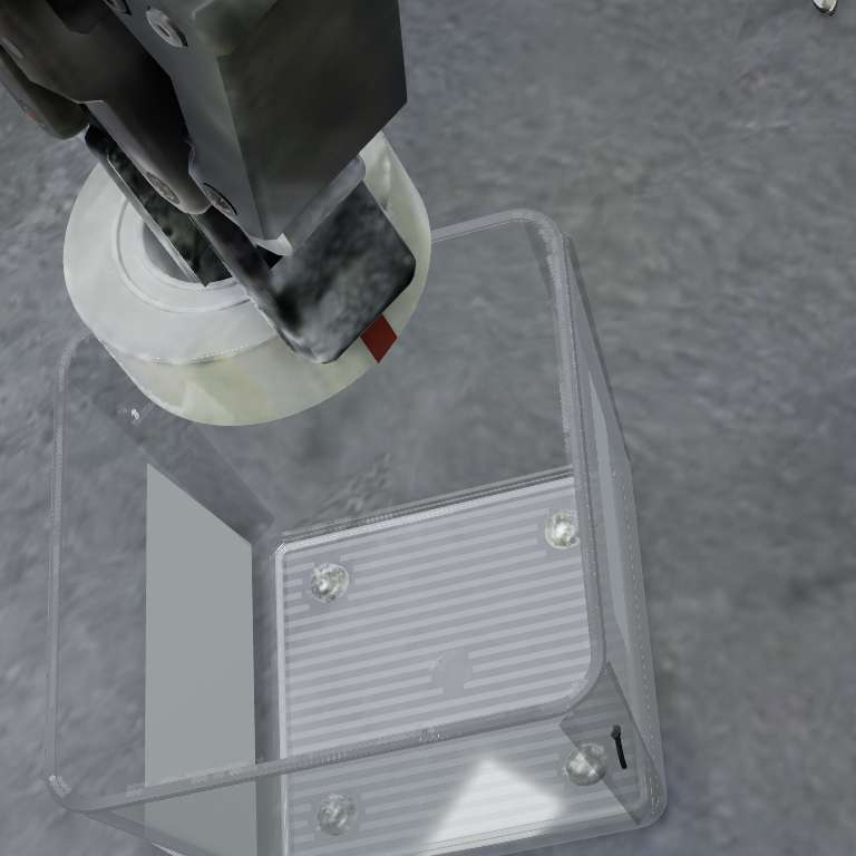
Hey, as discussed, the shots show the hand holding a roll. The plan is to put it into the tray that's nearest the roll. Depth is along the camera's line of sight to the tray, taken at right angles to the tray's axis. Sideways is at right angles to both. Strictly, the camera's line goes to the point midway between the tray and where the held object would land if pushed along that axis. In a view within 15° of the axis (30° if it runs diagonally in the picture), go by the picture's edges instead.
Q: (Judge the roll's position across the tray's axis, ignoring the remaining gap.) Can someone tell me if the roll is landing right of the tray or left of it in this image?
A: It's landing right of it.
